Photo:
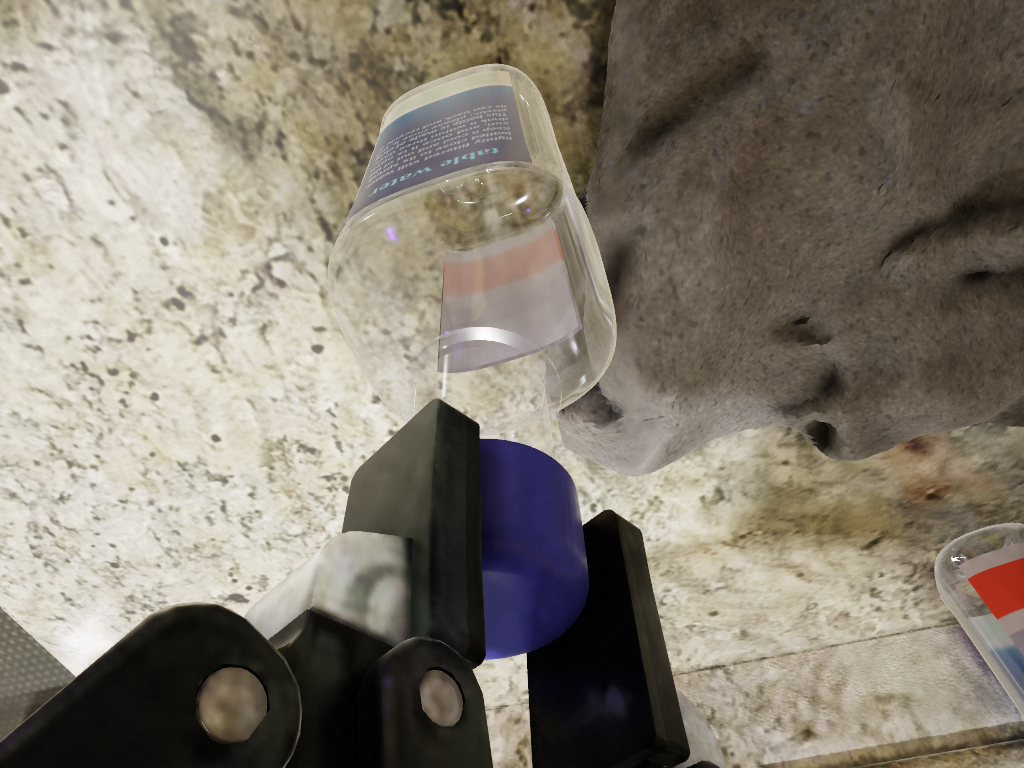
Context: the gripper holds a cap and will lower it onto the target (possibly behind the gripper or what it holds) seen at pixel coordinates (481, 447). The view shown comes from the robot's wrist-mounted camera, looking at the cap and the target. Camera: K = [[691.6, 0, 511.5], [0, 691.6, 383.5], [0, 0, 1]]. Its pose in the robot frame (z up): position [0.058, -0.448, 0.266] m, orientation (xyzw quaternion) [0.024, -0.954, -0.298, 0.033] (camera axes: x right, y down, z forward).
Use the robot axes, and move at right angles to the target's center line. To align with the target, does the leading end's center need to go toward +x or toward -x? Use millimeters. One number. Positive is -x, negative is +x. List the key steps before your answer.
Move to the right ≈ 0.0 mm, along [-1.00, -0.05, 0.00]
Move away from the viewer ≈ -1.9 mm, along [-0.05, 1.00, 0.00]
x: 0.0 × -1.0 + -1.9 × -0.05 = 0.1 mm
Answer: -0.1
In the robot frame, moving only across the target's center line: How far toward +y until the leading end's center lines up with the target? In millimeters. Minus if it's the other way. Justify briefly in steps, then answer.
Move to the right ≈ 0.0 mm, along [-1.00, -0.05, 0.00]
Move away from the viewer ≈ -1.9 mm, along [-0.05, 1.00, 0.00]
y: 0.0 × -0.05 + -1.9 × 1.0 = -1.9 mm
Answer: -1.9
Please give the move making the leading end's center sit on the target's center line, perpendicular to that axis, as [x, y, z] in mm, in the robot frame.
[0.1, -1.9, 0.0]
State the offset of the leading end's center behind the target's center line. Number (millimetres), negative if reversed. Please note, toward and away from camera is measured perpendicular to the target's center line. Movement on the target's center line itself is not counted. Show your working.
Leading end at [482, 506], target at [481, 447]
Gap along the axis ≈ 12.6 mm
Pushed straight on, it lands at [481, 455]
Its miss has a component of 8.1 px away from the viewer
Scale that way ≈ 4.32 px/mm
Offset = 8.1 / 4.32 = 1.9 mm
Answer: 1.9
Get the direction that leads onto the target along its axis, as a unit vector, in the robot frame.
[0.00, 0.00, -1.00]
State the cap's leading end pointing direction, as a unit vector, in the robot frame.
[0.01, -0.08, -1.00]
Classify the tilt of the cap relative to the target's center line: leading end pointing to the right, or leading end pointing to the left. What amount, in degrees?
0°
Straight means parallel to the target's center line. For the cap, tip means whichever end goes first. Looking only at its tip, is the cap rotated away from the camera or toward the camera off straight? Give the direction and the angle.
Toward the camera, 5°
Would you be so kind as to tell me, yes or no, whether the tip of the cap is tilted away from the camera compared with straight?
No
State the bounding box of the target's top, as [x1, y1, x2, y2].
[408, 389, 552, 499]
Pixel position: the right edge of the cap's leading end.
[577, 503]
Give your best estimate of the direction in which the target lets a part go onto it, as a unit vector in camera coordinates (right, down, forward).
[-0.05, -0.57, 0.82]
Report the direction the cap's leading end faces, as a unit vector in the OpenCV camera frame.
[-0.05, -0.63, 0.77]
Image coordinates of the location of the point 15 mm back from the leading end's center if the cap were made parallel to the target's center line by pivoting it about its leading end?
[483, 579]
